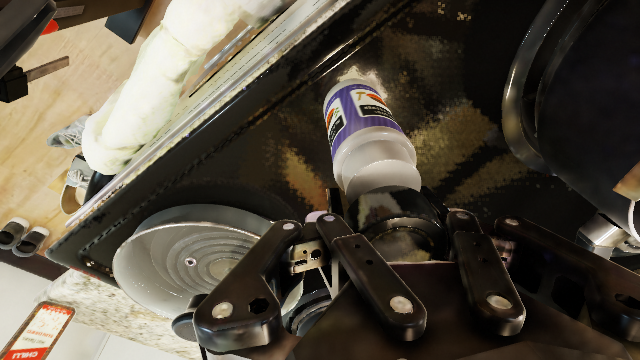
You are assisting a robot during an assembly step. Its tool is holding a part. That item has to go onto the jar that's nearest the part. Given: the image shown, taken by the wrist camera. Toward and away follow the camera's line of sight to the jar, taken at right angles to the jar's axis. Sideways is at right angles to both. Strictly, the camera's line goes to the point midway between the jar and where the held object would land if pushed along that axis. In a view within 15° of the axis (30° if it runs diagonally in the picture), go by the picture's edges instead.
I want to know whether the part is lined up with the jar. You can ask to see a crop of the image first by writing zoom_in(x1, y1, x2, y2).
zoom_in(300, 130, 460, 290)
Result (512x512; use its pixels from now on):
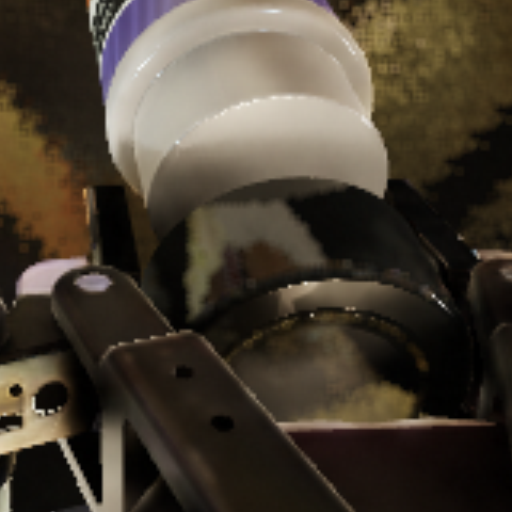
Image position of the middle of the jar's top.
[267, 195]
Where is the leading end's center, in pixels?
[279, 293]
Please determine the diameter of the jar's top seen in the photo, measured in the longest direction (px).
246
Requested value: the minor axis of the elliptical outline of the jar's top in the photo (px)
176
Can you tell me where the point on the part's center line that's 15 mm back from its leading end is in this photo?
[303, 361]
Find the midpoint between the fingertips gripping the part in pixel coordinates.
[239, 225]
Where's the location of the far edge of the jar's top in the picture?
[294, 273]
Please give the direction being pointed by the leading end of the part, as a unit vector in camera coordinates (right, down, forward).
[-0.02, -0.53, 0.85]
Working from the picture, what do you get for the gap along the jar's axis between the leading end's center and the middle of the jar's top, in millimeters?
10
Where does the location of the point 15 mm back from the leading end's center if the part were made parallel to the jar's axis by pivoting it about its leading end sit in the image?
[305, 368]
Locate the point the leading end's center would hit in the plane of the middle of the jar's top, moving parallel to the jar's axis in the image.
[264, 249]
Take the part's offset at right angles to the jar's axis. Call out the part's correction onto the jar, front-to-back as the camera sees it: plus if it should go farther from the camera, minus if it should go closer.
-12 mm
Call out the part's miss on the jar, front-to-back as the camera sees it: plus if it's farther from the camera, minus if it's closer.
+12 mm
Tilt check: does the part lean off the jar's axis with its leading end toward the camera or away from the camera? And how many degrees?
6.3 degrees away
